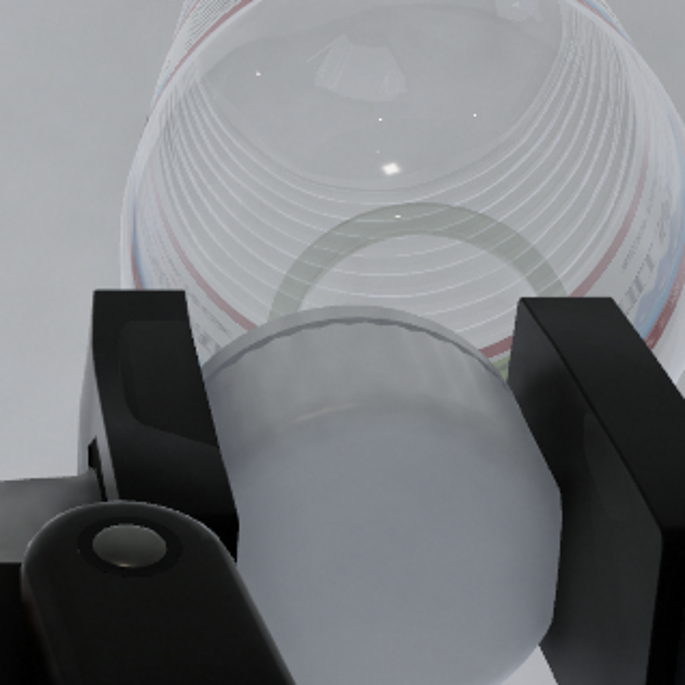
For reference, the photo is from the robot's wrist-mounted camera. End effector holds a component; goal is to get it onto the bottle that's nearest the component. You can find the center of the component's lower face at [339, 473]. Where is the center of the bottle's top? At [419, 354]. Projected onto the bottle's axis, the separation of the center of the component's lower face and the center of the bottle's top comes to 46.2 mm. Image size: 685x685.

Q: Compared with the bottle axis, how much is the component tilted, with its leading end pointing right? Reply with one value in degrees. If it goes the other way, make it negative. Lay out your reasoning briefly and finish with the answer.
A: Leading end at [339, 473]
10 mm back along its center line: [362, 538]
If it were straight, that would be at [340, 527]
The difference has a component of 20.4 px right
At about 14.21 px/mm, that's 20.4 / 14.21 = 1.4 mm
Its rear end leans asin(1.4 / 10) = 8° that way, so its leading end points left
Final answer: -8

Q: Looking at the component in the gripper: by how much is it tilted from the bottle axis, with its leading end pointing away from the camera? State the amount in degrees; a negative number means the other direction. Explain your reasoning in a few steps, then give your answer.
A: Leading end at [339, 473]
10 mm back along its center line: [362, 538]
If it were straight, that would be at [340, 527]
The difference has a component of 12.9 px farther from the camera
At about 12.83 px/mm, that's 12.9 / 12.83 = 1.0 mm
Its rear end leans asin(1.0 / 10) = 6° that way, so its leading end points closer to the camera
Final answer: -6

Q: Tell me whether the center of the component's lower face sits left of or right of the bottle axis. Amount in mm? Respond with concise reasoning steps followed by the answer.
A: Leading end at [339, 473], bottle at [419, 354]
Gap along the axis ≈ 46.2 mm
Pushed straight on, it lands at [333, 285]
Its miss has a component of 79.8 px left
Scale that way ≈ 10.67 px/mm
Offset = 79.8 / 10.67 = 7.5 mm
Final answer: left, 7.5 mm

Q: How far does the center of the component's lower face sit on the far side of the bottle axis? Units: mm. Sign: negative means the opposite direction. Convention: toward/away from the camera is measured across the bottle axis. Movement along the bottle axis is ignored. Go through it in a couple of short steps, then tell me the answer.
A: Leading end at [339, 473], bottle at [419, 354]
Gap along the axis ≈ 46.2 mm
Pushed straight on, it lands at [333, 285]
Its miss has a component of 75.6 px closer to the camera
Scale that way ≈ 9.86 px/mm
Offset = 75.6 / 9.86 = 7.7 mm
Final answer: -7.7

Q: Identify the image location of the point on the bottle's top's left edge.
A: [262, 365]

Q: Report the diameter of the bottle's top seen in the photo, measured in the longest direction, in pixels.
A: 316 px

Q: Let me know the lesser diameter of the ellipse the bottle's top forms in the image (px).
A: 287 px

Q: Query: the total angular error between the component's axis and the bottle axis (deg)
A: 10°
